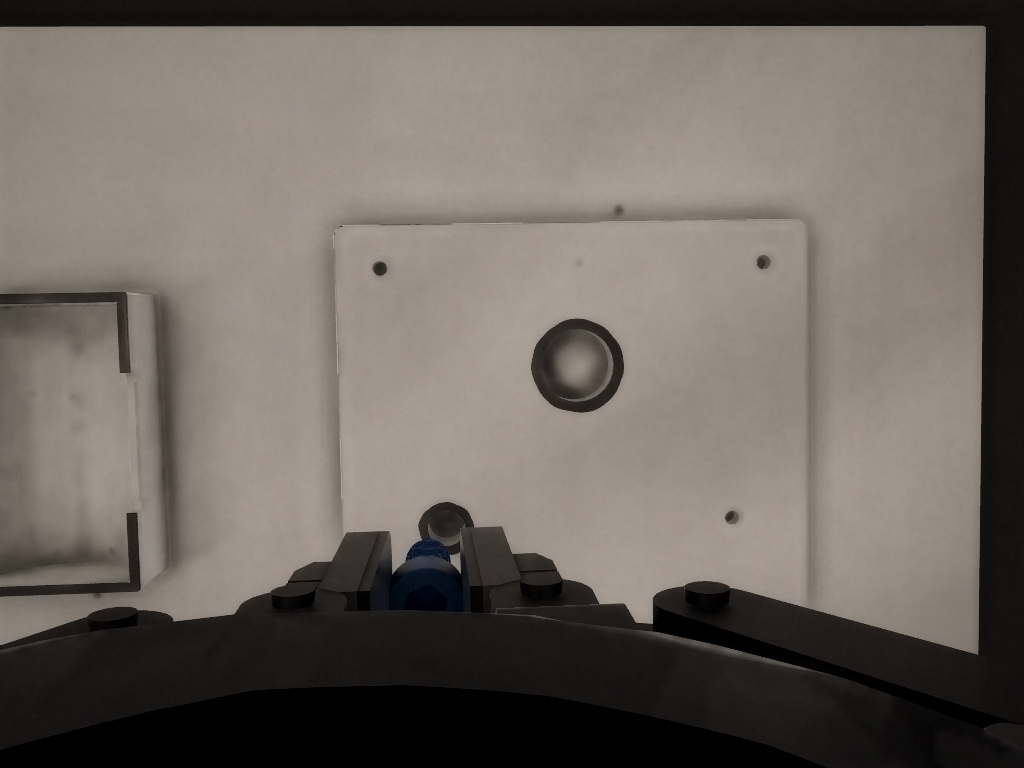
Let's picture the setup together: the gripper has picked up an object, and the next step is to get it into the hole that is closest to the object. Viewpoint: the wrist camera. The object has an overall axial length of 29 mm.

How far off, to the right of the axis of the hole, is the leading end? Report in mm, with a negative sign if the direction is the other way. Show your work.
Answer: Leading end at [428, 560], hole at [446, 528]
Gap along the axis ≈ 50.7 mm
Pushed straight in, it lands at [433, 507]
Its miss has a component of 13.0 px to the left
Scale that way ≈ 4.25 px/mm
Offset = 13.0 / 4.25 = 3.1 mm
Answer: -3.1
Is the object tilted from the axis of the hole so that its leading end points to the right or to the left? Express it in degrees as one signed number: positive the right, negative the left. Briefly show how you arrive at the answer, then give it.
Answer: Leading end at [428, 560]
20 mm back along its center line: [427, 592]
If it were straight, that would be at [425, 591]
The difference has a component of 1.7 px to the right
At about 6.21 px/mm, that's 1.7 / 6.21 = 0.3 mm
Its tail end leans asin(0.3 / 20) = 1° that way, so its leading end points to the left
Answer: -1
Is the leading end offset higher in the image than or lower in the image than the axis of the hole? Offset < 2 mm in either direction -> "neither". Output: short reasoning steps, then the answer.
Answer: Leading end at [428, 560], hole at [446, 528]
Gap along the axis ≈ 50.7 mm
Pushed straight in, it lands at [433, 507]
Its miss has a component of 21.5 px toward the top of the picture
Scale that way ≈ 4.19 px/mm
Offset = 21.5 / 4.19 = 5.1 mm
Answer: Higher
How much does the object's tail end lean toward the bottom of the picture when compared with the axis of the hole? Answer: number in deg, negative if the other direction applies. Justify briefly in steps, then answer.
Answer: Leading end at [428, 560]
20 mm back along its center line: [427, 592]
If it were straight, that would be at [425, 591]
The difference has a component of 1.1 px toward the bottom of the picture
At about 6.08 px/mm, that's 1.1 / 6.08 = 0.2 mm
Its tail end leans asin(0.2 / 20) = 1° that way, so its leading end points toward the top of the picture
Answer: 1
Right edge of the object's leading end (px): [451, 560]
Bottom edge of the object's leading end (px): [428, 583]
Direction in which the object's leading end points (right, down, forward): [-0.08, -0.07, 0.99]
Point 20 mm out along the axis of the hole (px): [446, 548]
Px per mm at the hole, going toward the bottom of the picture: 4.2
